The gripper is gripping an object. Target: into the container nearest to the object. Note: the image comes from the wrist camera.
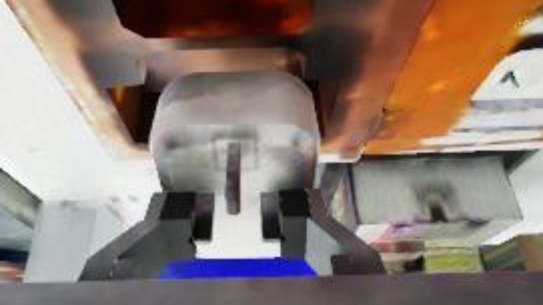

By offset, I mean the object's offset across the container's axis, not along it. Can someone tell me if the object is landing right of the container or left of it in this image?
It's landing right of it.
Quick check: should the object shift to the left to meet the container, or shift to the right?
It should shift to the left.
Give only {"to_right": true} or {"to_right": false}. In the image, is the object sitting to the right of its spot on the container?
{"to_right": true}
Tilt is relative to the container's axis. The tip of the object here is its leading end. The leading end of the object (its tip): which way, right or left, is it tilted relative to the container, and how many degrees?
Right, 2°
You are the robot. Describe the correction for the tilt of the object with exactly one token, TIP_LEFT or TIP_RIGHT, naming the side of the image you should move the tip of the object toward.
TIP_LEFT
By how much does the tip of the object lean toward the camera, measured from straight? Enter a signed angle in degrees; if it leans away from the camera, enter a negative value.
-17°
